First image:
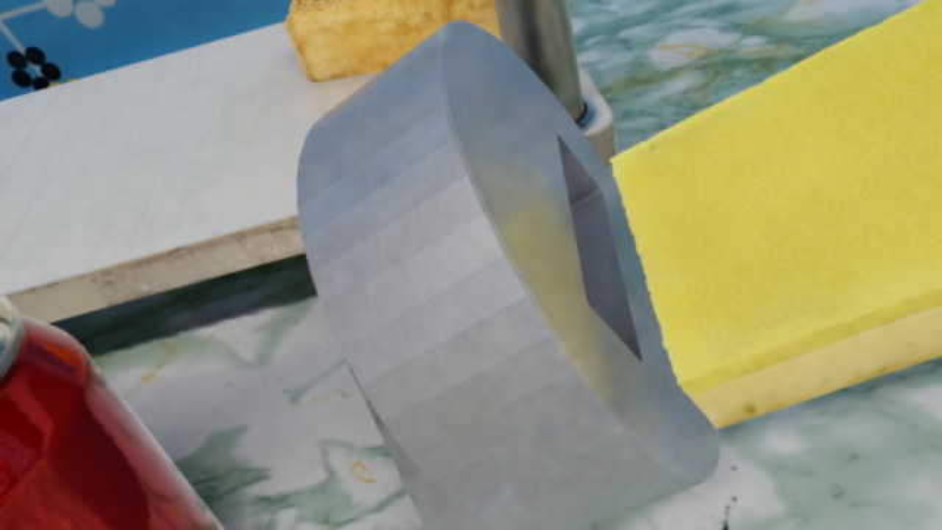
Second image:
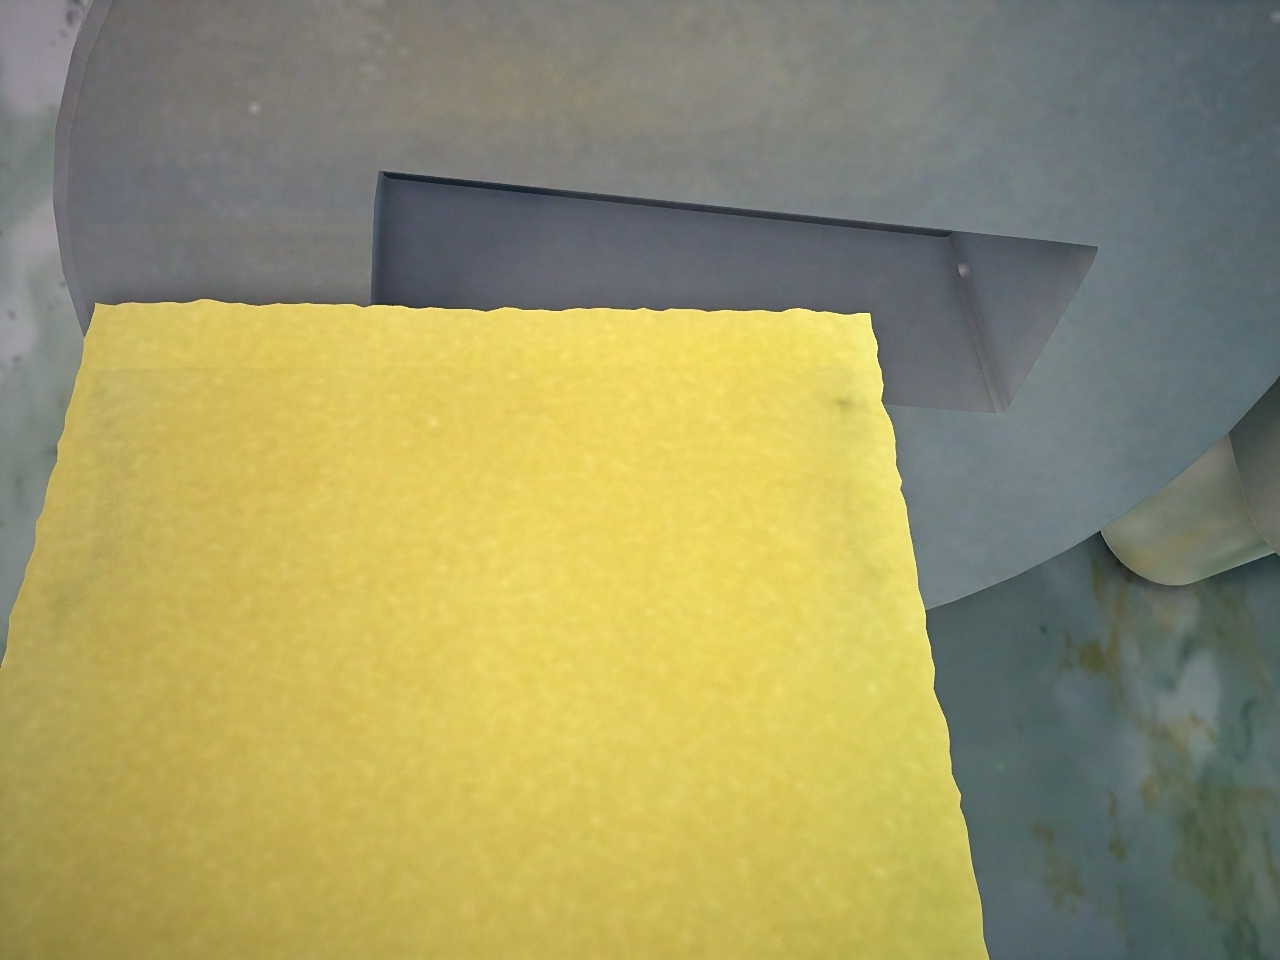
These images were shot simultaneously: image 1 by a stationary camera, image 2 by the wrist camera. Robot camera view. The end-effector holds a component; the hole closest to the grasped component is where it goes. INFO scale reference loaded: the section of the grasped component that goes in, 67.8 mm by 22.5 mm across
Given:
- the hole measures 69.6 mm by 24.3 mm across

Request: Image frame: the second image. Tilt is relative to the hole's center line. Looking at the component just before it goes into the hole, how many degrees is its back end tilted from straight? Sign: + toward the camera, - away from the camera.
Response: -5°

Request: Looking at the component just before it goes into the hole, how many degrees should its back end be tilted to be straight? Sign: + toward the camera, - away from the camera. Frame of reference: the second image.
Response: +5°

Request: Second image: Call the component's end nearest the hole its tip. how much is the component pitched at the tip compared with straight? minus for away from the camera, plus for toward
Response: +5°

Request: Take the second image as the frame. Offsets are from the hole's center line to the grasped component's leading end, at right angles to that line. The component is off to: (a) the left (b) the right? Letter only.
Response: a

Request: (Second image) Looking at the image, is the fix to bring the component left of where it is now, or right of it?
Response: The fix is to bring it right.

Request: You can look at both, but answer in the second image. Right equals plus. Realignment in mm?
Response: 22.8 mm

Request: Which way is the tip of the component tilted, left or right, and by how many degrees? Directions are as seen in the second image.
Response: Right, 2 degrees

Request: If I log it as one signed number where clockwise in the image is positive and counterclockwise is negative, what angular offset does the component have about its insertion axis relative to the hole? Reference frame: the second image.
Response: -7°

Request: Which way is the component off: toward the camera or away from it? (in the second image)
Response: Toward the camera, 3.0 mm.
